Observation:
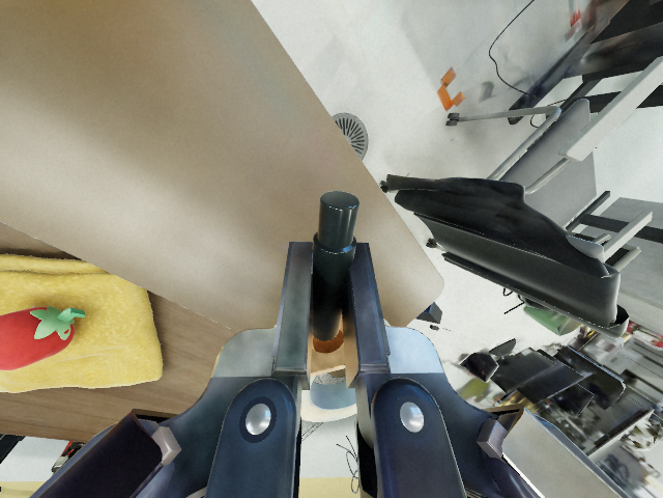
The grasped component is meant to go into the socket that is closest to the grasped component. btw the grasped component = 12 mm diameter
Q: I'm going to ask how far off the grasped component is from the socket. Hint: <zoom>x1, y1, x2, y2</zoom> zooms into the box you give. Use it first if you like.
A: <zoom>260, 240, 390, 370</zoom>
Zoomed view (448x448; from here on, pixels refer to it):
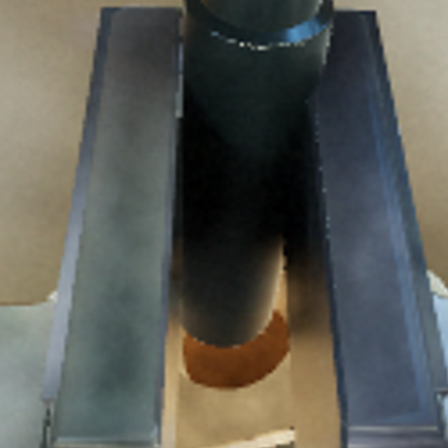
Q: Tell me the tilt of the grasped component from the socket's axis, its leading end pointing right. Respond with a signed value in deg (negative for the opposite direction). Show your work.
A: Leading end at (223, 299)
30 mm back along its center line: (244, 124)
If it were straight, that would be at (202, 226)
The difference has a component of 38.8 px right
At about 11.52 px/mm, that's 38.8 / 11.52 = 3.4 mm
Its tail end leans asin(3.4 / 30) = 7° that way, so its leading end points left
So: -7
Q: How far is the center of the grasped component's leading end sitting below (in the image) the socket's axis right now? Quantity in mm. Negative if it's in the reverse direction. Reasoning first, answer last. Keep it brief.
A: Leading end at (223, 299), socket at (226, 310)
Gap along the axis ≈ 6.5 mm
Pushed straight in, it lands at (226, 310)
Its miss has a component of 0.3 px up in the image
Scale that way ≈ 8.37 px/mm
Offset = 0.3 / 8.37 = 0.0 mm
So: 0.0
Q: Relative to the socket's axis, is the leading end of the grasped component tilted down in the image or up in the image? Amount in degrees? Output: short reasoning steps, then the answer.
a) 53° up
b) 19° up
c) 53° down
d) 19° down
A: Leading end at (223, 299)
30 mm back along its center line: (244, 124)
If it were straight, that would be at (202, 226)
The difference has a component of 109.6 px up in the image
At about 10.93 px/mm, that's 109.6 / 10.93 = 10.0 mm
Its tail end leans asin(10.0 / 30) = 19° that way, so its leading end points down in the image
So: d
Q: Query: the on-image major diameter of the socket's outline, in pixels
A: 150
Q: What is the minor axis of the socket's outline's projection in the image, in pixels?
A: 142
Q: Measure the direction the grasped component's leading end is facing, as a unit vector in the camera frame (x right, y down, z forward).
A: [-0.09, 0.78, 0.63]
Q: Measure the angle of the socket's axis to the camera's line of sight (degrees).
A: 11
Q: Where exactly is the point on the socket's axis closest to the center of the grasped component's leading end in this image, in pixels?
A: (224, 300)
